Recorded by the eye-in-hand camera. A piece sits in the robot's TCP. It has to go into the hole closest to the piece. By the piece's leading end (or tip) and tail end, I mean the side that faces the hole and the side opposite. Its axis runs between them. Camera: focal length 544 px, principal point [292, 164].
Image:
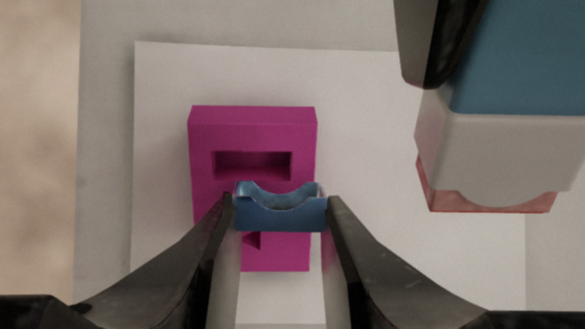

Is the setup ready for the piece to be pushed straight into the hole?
Not yet. Swing the piece's tail end 16° away from the viewer, pivoting on its leading end. Move the piece 8 mm to the left. Then push it straight in.

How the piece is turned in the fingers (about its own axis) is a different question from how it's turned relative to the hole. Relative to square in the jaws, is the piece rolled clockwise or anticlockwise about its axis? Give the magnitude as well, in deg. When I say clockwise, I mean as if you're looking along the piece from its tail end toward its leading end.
1° clockwise
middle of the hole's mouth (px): [252, 166]
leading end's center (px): [278, 197]
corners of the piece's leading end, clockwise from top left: [236, 180], [322, 181], [320, 214], [235, 212]
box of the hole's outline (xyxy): [210, 150, 292, 181]
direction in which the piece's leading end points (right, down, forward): [-0.04, -0.22, 0.97]
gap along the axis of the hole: 18 mm
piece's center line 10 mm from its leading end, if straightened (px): [279, 217]
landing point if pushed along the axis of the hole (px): [277, 165]
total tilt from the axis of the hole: 16°
